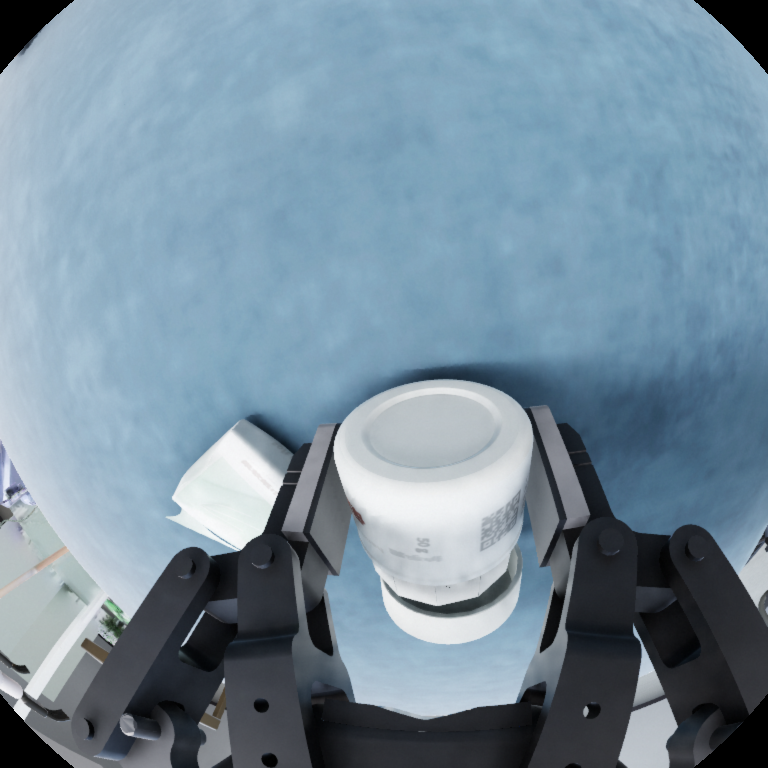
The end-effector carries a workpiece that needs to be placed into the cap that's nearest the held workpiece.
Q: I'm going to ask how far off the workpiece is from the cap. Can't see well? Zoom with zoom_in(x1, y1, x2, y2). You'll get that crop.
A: zoom_in(180, 330, 600, 750)
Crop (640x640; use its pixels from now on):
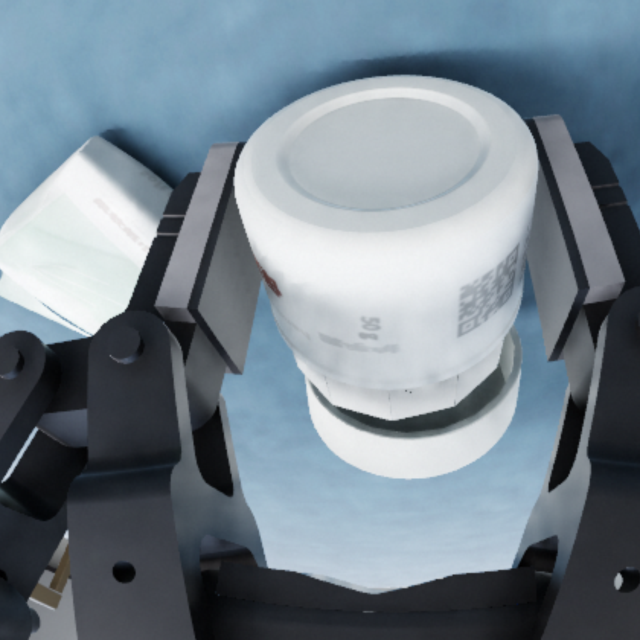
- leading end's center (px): [399, 325]
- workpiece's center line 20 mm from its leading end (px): [394, 264]
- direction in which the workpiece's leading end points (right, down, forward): [0.16, 0.88, 0.44]
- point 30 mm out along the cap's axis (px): [411, 253]
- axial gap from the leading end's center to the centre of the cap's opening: 12.9 mm
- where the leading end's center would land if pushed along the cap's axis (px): [400, 362]
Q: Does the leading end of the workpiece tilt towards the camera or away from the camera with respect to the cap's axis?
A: away
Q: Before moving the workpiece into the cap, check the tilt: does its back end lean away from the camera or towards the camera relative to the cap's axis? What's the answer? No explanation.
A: towards
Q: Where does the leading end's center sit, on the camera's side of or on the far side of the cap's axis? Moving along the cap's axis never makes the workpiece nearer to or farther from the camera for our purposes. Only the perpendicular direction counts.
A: camera's side
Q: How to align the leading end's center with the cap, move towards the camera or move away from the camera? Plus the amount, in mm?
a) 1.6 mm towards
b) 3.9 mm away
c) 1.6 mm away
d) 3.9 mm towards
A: b
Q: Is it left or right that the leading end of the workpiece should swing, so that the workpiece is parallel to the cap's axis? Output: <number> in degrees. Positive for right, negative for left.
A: -1
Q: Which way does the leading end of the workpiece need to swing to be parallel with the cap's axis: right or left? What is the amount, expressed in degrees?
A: 1 degree left
